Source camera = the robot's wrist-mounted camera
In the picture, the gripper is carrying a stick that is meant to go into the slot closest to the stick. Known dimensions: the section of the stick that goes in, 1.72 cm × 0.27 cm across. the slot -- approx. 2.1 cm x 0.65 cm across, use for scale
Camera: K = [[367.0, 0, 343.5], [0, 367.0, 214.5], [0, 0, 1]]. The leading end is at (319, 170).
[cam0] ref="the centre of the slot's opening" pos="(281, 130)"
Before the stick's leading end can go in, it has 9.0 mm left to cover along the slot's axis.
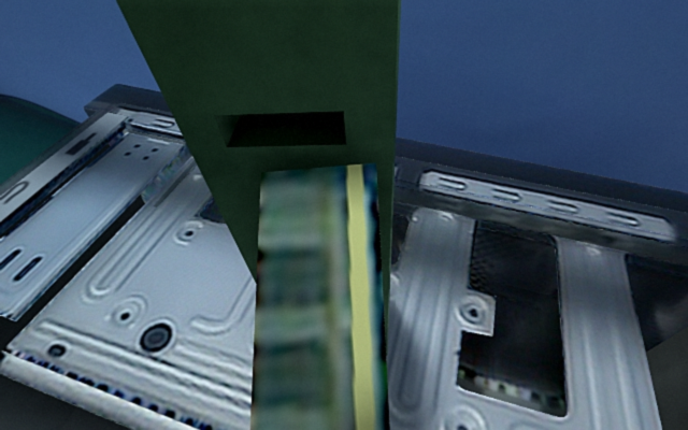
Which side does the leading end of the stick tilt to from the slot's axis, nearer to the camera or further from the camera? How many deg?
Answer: Nearer, 24°
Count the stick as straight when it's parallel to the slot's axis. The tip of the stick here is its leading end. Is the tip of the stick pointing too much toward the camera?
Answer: Yes
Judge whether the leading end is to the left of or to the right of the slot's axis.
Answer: Right
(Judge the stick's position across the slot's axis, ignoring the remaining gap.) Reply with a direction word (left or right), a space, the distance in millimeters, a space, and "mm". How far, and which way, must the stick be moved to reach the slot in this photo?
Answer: left 7.0 mm
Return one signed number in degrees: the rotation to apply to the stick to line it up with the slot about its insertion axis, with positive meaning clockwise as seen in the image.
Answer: 2
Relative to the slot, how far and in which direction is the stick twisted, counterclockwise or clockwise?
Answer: It's twisted 2° counterclockwise.
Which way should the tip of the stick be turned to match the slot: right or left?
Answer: Right
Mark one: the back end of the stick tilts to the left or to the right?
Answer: right
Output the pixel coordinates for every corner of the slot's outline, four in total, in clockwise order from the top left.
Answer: (213, 115), (343, 111), (346, 144), (226, 147)
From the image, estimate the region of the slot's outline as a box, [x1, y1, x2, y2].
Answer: [213, 111, 346, 147]
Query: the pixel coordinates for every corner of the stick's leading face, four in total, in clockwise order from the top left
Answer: (261, 170), (376, 162), (376, 170), (266, 177)
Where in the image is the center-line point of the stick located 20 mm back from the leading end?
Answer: (320, 308)
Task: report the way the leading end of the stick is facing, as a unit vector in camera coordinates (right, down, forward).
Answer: [-0.03, -0.96, 0.27]
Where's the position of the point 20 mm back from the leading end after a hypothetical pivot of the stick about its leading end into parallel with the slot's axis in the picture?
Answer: (301, 289)
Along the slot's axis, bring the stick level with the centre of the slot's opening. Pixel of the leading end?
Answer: (324, 133)
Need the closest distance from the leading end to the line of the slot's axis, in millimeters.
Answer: 7.2 mm
